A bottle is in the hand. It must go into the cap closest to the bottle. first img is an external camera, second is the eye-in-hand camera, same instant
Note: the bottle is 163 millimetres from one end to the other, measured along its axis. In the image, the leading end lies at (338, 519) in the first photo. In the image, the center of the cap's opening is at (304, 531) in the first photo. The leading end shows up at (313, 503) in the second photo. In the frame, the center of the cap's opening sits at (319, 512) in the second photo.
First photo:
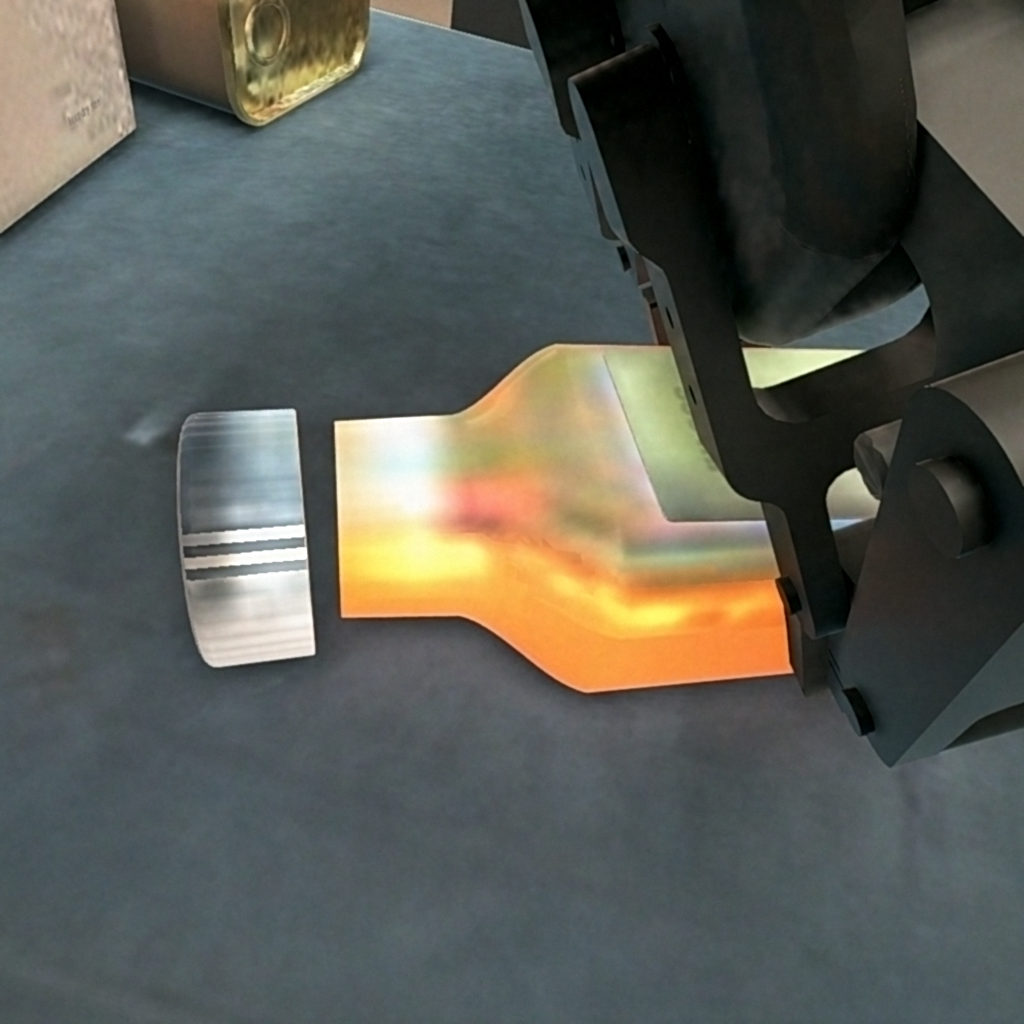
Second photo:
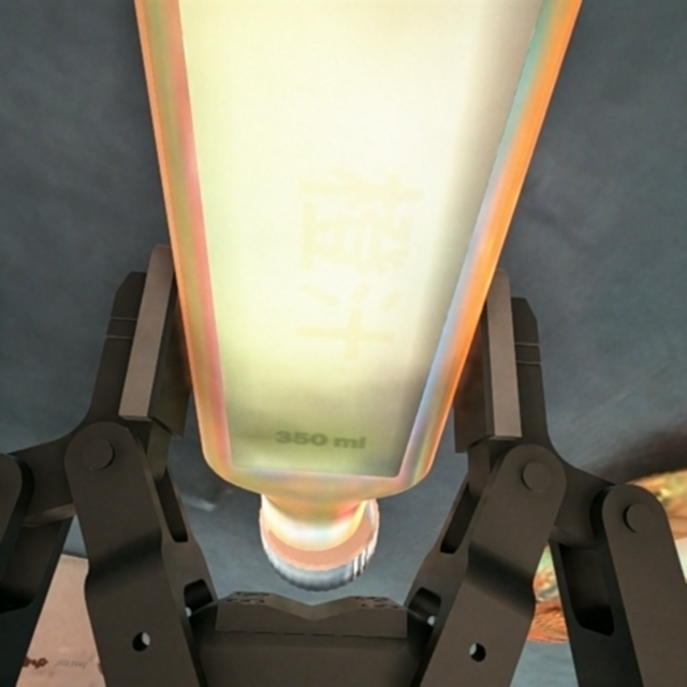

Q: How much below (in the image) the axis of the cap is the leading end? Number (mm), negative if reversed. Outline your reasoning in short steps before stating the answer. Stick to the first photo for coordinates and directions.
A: Leading end at (338, 519), cap at (304, 531)
Gap along the axis ≈ 5.6 mm
Pushed straight in, it lands at (304, 522)
Its miss has a component of 9.4 px toward the top of the picture
Scale that way ≈ 5.98 px/mm
Offset = 9.4 / 5.98 = 1.6 mm
Answer: -1.6

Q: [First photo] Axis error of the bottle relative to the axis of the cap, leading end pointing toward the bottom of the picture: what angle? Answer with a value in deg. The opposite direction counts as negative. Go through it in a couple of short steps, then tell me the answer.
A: Leading end at (338, 519)
50 mm back along its center line: (614, 509)
If it were straight, that would be at (609, 497)
The difference has a component of 12.1 px toward the bottom of the picture
At about 5.35 px/mm, that's 12.1 / 5.35 = 2.3 mm
Its back end leans asin(2.3 / 50) = 3° that way, so its leading end points toward the top of the picture
Answer: -3

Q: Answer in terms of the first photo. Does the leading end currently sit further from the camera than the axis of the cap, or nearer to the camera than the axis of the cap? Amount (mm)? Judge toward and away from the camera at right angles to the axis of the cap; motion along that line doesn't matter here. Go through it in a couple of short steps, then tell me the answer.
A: The first photo: leading end at (338, 519), cap at (304, 531)
The second photo: leading end at (313, 503), cap at (319, 512)
Let g be the gap along the axis, d the offset away from the first photo's camera, and s the offset downward in the first photo
s ≈ -1.6 mm
In the first photo it looks 5.6 mm out along the axis: 1.0 g = 5.6
In the second photo it looks 2.8 mm out along the axis: 0.52 g + 0.69 d + 0.5 s = 2.8
Solving: g = 5.6 mm, d = 1.0 mm
Answer: Further, 1.0 mm

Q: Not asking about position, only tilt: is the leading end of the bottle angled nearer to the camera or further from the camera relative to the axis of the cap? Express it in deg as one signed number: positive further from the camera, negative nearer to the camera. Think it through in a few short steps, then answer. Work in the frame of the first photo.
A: If it were straight, the bottle would be seen about 92° from end-on
It's seen about 90° from end-on
Its back end leans 92 - 90 = 2° nearer to the camera, so its leading end points further from the camera
Answer: 2
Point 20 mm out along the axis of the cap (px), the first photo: (424, 521)
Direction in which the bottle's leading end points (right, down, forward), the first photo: [-0.97, 0.03, -0.23]
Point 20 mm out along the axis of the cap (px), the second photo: (318, 477)
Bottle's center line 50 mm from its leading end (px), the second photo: (322, 400)
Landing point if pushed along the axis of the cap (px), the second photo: (313, 512)

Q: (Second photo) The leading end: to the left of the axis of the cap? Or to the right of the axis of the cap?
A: Left

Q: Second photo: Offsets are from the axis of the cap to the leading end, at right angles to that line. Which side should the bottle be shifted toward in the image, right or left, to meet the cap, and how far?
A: Right, 1.9 mm
